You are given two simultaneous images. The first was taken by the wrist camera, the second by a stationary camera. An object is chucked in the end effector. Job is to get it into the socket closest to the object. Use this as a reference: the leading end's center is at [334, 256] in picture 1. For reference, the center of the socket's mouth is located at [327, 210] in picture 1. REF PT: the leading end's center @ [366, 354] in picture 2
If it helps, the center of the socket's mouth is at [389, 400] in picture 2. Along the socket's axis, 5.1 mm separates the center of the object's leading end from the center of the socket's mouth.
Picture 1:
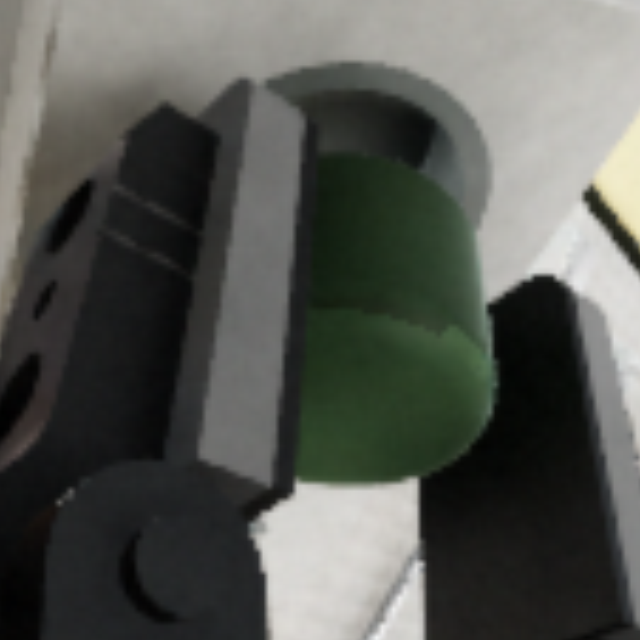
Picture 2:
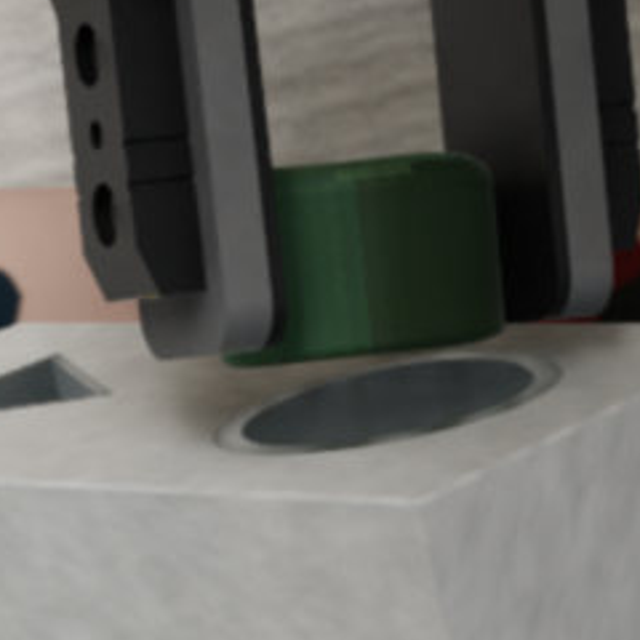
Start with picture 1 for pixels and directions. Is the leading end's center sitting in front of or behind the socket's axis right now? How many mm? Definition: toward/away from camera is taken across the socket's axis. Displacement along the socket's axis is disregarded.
1.5 mm behind

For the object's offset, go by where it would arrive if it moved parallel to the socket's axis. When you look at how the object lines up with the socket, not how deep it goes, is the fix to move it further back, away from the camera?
No

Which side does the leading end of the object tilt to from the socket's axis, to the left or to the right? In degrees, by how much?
12° right

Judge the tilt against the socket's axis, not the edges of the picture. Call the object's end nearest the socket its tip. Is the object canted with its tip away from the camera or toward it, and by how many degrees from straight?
Tip away from the camera, 3°

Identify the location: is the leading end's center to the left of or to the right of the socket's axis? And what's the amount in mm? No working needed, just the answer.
0.5 mm left
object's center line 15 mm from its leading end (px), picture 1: [331, 375]
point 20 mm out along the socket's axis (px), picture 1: [369, 361]
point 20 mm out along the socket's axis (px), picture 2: [351, 215]
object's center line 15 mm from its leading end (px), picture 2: [351, 211]
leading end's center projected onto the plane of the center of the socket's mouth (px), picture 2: [376, 401]
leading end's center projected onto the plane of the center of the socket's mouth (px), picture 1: [324, 221]
